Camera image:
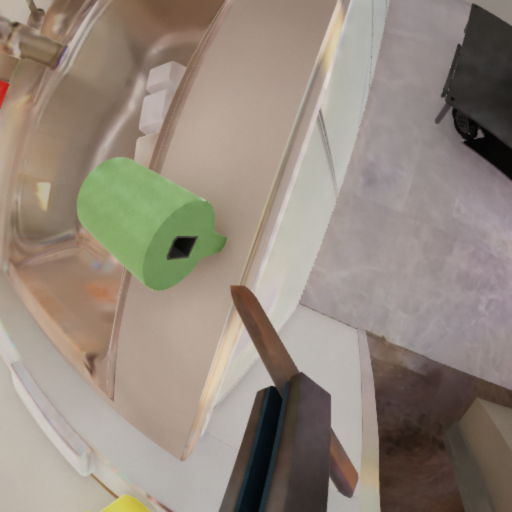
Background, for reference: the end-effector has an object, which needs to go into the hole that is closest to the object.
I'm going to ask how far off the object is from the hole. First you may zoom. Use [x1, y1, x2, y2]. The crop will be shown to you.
[120, 180, 320, 380]
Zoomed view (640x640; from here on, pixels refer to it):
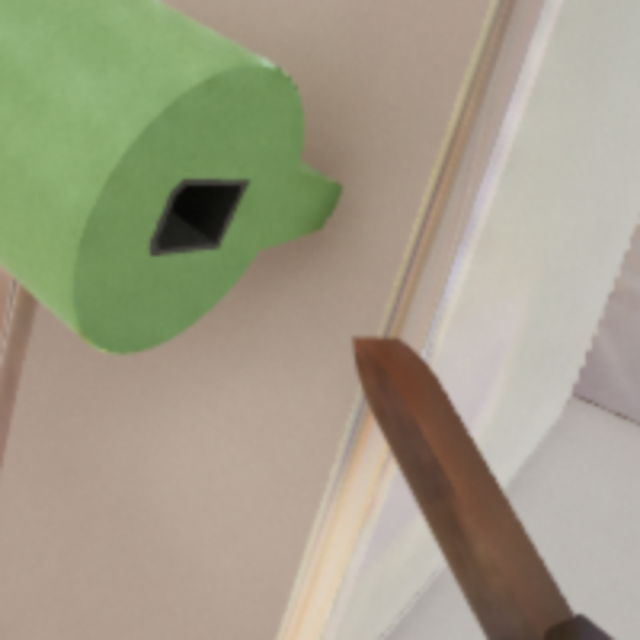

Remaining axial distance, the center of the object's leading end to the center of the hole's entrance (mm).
33.9 mm

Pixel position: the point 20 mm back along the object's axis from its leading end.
(440, 463)

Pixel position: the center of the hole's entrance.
(199, 216)

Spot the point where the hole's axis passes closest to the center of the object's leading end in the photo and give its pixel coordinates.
(374, 337)

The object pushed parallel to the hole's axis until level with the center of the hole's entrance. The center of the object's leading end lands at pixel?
(199, 217)

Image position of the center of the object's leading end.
(374, 337)

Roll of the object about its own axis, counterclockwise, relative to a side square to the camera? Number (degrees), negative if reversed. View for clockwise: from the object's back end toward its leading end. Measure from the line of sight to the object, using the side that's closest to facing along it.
29.9

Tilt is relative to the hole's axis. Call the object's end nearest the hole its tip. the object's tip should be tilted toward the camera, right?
yes

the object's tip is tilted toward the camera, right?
no

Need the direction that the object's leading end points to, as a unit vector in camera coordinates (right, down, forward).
[-0.46, -0.81, 0.36]

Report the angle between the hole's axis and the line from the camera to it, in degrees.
60.1

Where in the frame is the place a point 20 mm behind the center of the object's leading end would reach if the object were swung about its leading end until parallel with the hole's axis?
(493, 416)

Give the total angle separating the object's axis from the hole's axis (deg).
27.8
